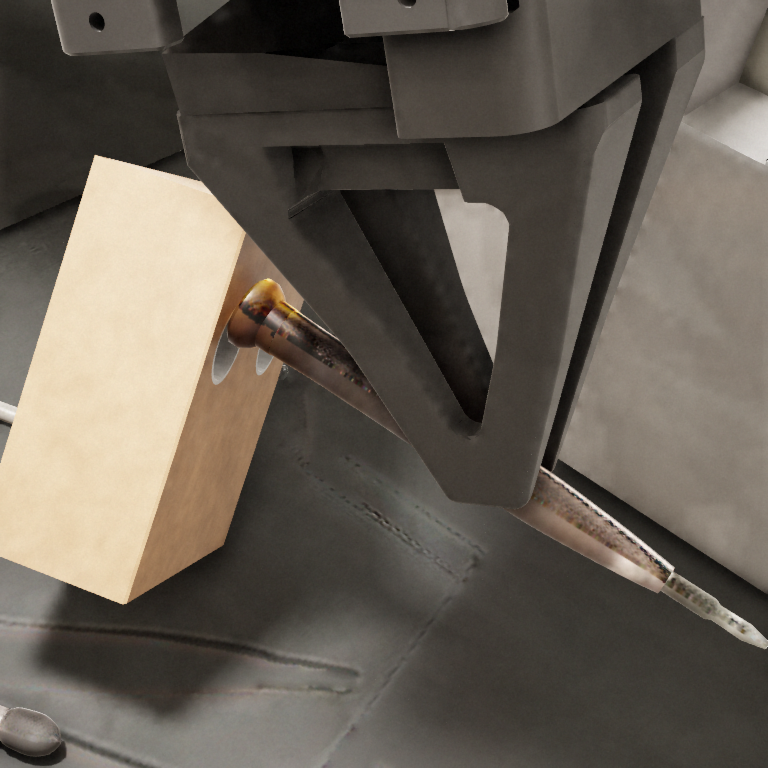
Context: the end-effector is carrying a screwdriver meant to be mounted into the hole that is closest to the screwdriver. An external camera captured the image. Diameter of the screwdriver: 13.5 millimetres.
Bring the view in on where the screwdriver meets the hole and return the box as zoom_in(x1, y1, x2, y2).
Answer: zoom_in(140, 150, 440, 450)
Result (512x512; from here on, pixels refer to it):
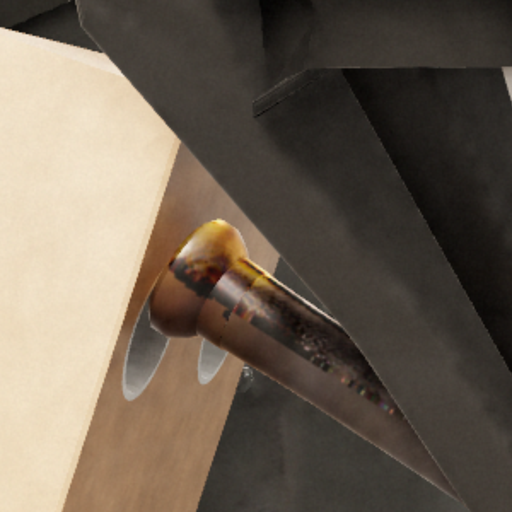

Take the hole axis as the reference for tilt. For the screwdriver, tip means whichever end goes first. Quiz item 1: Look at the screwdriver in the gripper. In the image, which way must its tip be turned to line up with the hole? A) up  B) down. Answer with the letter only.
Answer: B

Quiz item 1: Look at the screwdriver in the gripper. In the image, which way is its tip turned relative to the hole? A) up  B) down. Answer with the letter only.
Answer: A

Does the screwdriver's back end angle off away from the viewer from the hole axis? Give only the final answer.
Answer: No

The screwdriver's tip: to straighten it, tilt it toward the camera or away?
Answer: Toward, by 3°.

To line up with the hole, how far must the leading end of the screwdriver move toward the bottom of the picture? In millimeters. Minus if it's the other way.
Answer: +7.1

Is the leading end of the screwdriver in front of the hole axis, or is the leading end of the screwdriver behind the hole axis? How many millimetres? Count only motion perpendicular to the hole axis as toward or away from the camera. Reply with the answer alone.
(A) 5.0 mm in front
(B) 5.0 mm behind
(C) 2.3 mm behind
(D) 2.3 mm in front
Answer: A

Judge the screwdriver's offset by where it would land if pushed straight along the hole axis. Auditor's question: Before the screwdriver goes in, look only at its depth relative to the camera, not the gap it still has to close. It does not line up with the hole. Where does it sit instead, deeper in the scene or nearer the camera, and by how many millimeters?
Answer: Nearer the camera, 5.0 mm

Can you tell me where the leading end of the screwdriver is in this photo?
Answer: (177, 267)

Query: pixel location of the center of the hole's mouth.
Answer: (153, 329)

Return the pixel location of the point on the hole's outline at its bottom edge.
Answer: (131, 393)

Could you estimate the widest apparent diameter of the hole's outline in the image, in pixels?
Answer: 136

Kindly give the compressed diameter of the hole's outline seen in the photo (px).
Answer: 35

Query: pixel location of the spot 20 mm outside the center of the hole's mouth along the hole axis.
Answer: (326, 391)

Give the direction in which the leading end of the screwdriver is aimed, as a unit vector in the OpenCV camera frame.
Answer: [-0.82, -0.53, 0.19]

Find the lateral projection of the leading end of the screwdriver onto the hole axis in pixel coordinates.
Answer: (166, 334)

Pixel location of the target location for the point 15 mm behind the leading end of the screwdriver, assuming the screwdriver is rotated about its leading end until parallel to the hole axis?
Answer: (309, 314)

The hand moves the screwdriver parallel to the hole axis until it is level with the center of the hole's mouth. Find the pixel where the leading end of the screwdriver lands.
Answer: (164, 263)
